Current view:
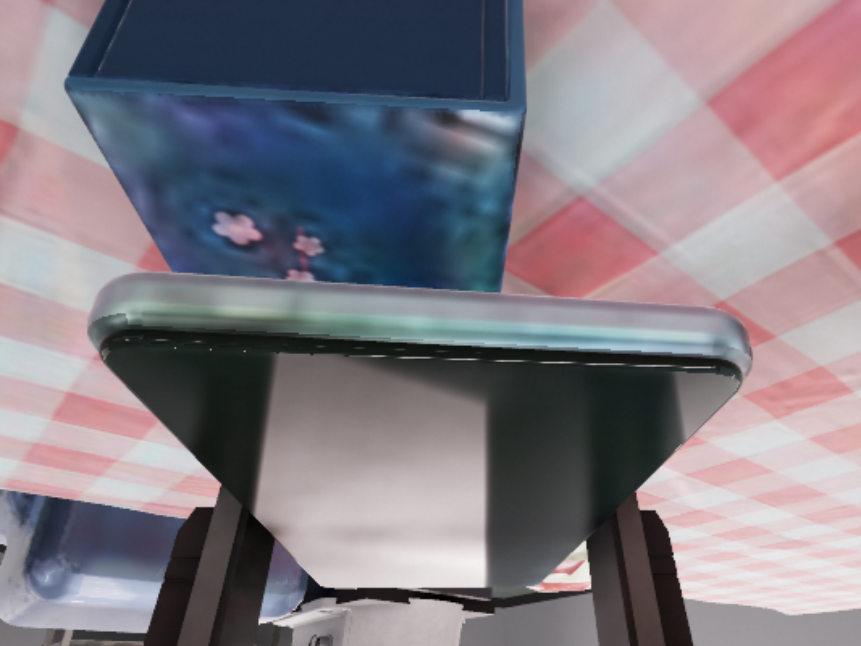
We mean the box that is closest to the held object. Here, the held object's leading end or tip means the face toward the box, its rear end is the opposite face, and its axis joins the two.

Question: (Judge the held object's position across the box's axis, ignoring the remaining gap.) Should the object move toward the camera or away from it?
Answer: toward
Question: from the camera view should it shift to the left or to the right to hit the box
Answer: to the left
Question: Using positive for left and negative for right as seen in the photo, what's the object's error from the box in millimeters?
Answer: -17 mm
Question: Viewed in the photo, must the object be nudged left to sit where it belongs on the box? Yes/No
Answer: Yes
